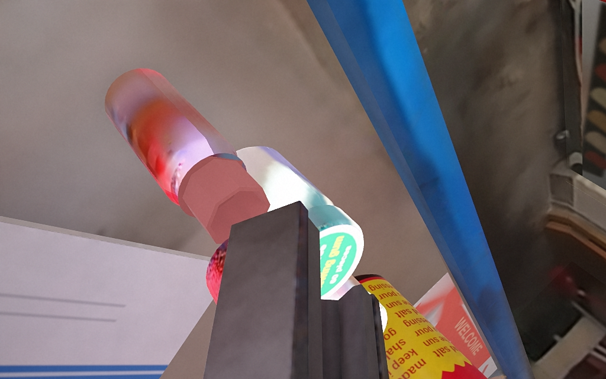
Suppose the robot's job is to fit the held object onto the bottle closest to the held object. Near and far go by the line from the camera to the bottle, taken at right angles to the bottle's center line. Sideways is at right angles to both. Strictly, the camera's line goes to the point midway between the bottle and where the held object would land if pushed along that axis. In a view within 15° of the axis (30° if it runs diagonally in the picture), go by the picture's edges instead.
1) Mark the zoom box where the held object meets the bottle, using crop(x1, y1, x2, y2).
crop(90, 120, 300, 330)
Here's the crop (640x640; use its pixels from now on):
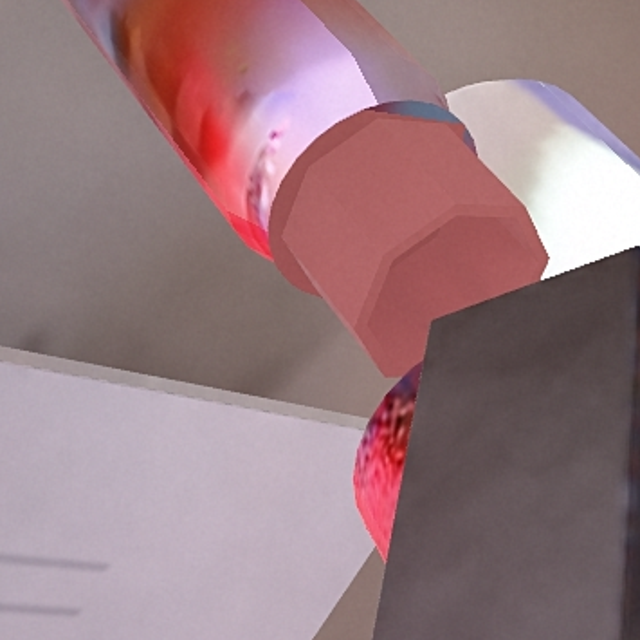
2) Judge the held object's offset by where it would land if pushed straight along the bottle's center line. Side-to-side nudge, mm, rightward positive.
7 mm
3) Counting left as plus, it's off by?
7 mm
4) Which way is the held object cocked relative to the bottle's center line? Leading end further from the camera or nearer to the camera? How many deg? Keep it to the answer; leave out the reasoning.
11° further
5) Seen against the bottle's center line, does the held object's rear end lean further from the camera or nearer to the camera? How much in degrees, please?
11° nearer
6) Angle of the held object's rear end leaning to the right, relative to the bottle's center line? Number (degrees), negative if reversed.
-3
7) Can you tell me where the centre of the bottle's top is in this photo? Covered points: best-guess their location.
[455, 292]
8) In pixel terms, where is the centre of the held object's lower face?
[492, 446]
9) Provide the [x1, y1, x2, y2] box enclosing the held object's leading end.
[353, 320, 622, 564]
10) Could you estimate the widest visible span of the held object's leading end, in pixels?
295
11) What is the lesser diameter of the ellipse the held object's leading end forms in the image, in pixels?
215
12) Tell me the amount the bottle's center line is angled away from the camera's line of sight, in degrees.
49
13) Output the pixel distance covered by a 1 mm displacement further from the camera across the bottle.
6.2
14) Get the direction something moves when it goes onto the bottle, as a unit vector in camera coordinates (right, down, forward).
[-0.57, -0.54, 0.62]
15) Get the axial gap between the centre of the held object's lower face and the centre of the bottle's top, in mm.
18
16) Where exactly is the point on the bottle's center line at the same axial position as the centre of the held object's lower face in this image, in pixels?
[546, 398]
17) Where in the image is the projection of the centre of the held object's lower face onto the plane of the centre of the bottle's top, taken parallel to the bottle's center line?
[404, 337]
